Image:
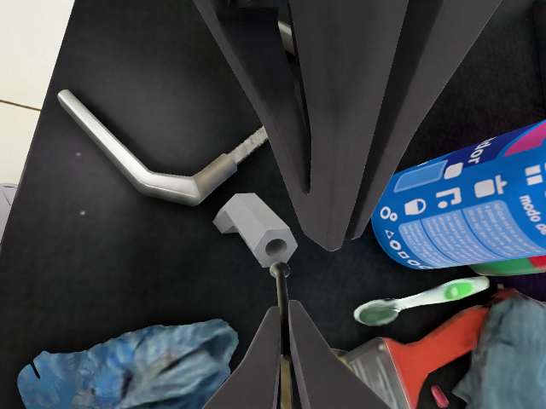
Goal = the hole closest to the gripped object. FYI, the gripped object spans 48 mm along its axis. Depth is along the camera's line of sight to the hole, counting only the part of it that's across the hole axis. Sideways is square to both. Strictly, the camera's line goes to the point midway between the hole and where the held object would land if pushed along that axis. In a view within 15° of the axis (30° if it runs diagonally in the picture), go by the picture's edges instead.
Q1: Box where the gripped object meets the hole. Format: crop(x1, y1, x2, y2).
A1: crop(250, 230, 360, 340)
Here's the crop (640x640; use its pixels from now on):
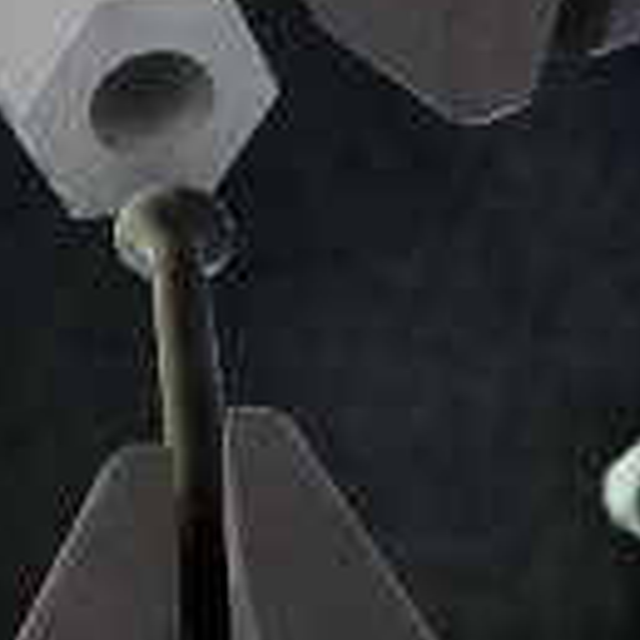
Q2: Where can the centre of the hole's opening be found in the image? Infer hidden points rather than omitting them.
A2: x=153, y=105
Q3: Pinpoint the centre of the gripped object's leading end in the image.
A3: x=174, y=226
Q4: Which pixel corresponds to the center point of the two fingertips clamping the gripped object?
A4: x=199, y=521
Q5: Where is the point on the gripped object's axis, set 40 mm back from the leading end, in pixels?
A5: x=190, y=632
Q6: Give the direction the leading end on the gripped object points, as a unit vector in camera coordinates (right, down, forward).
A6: [0.00, -0.34, 0.94]
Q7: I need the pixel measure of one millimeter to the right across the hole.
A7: 14.8
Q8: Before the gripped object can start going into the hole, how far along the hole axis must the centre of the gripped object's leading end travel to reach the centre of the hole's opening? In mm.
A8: 2.8 mm
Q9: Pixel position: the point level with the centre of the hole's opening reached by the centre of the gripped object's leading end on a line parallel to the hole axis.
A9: x=159, y=206
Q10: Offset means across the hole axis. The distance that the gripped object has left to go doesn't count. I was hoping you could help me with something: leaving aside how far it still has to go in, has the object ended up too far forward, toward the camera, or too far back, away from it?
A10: back
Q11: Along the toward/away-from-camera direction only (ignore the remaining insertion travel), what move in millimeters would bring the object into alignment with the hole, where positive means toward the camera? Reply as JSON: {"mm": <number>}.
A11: {"mm": 7.0}
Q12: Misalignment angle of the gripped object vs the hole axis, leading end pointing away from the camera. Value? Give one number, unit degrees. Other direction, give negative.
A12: +14
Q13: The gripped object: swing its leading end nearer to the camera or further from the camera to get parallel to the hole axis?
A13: nearer
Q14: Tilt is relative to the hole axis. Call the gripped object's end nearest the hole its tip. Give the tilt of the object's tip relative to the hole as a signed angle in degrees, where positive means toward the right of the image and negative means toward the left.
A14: +17°
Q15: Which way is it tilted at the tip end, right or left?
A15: right
